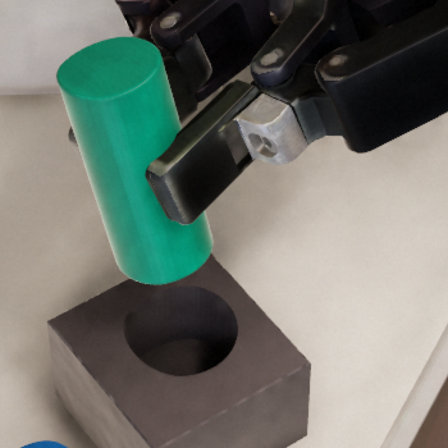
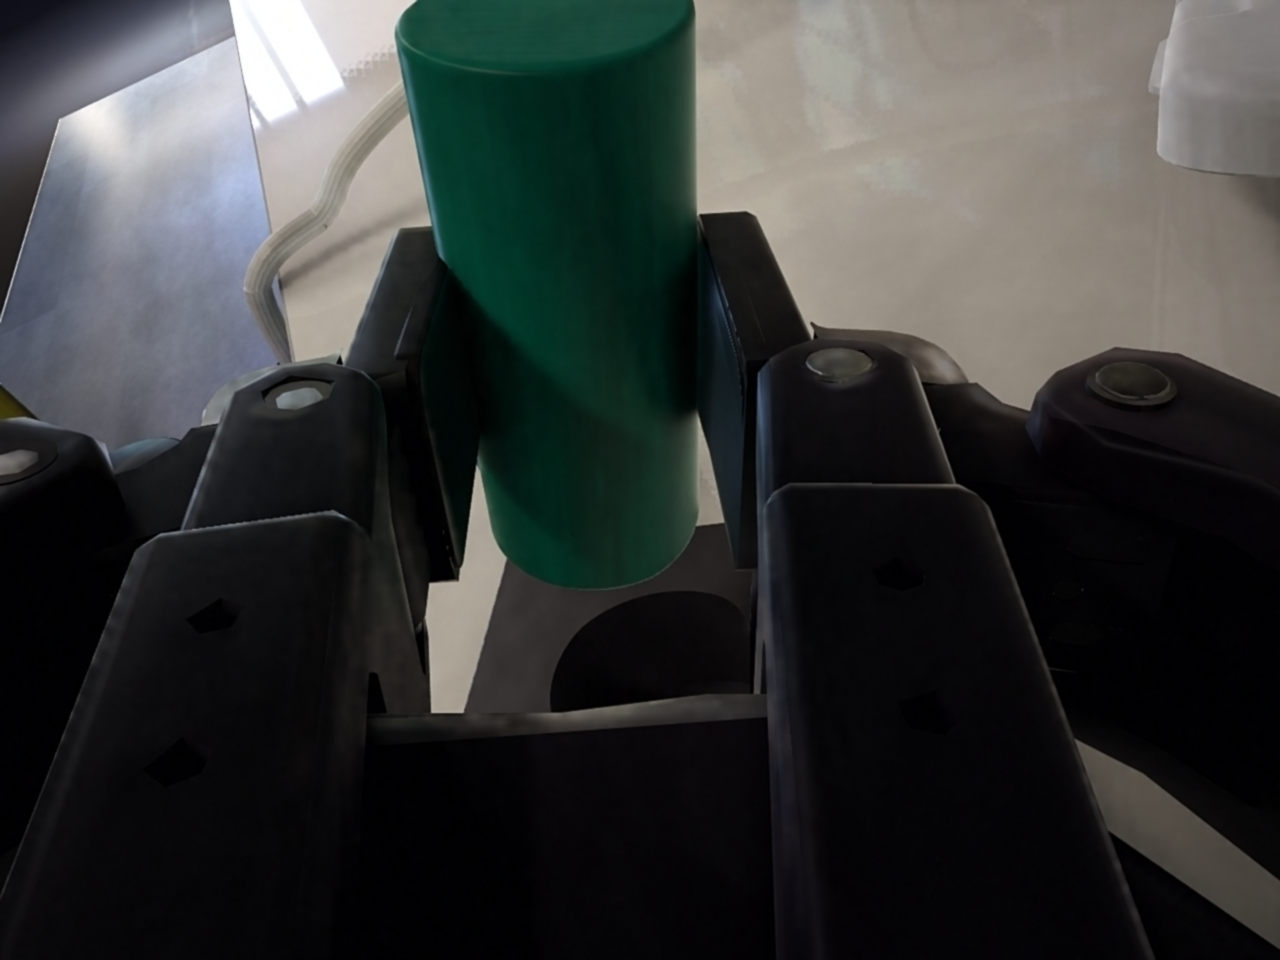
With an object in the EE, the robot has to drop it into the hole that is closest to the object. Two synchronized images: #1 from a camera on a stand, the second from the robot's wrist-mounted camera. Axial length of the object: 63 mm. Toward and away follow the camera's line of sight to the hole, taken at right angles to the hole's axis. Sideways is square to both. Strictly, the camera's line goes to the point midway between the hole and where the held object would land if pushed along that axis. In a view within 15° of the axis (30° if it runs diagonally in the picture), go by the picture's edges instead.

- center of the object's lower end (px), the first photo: (165, 252)
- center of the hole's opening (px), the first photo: (181, 329)
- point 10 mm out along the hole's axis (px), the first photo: (180, 308)
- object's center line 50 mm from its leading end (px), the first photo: (120, 107)
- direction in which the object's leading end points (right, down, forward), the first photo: [0.16, 0.74, 0.66]
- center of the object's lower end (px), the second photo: (597, 513)
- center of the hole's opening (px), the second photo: (652, 675)
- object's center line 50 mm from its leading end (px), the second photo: (560, 147)
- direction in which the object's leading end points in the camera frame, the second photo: [0.04, 0.74, 0.67]
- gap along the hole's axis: 33 mm
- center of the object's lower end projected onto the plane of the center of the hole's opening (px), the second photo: (672, 659)
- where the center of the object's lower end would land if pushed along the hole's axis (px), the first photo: (168, 327)
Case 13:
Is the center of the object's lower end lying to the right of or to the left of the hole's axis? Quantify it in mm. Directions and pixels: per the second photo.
right, 4 mm
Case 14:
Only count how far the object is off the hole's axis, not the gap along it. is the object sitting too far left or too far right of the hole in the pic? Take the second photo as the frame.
too far right
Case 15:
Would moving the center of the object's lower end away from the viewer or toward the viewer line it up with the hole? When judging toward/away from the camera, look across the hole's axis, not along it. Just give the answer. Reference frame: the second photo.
toward
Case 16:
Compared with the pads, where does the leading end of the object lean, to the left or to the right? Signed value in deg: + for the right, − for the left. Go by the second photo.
0.3
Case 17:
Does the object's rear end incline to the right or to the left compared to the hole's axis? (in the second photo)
right
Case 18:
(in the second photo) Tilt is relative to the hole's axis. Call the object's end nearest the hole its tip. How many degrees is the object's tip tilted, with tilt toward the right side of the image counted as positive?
-15.3°
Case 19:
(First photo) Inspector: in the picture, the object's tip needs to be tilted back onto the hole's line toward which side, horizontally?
Left
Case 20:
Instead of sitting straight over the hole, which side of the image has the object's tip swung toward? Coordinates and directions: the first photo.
Right
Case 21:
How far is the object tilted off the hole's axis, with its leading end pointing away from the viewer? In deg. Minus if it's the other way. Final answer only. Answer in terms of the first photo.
-10.9
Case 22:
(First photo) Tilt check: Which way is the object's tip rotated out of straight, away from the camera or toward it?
The tip is rotated 10.9° toward the camera.
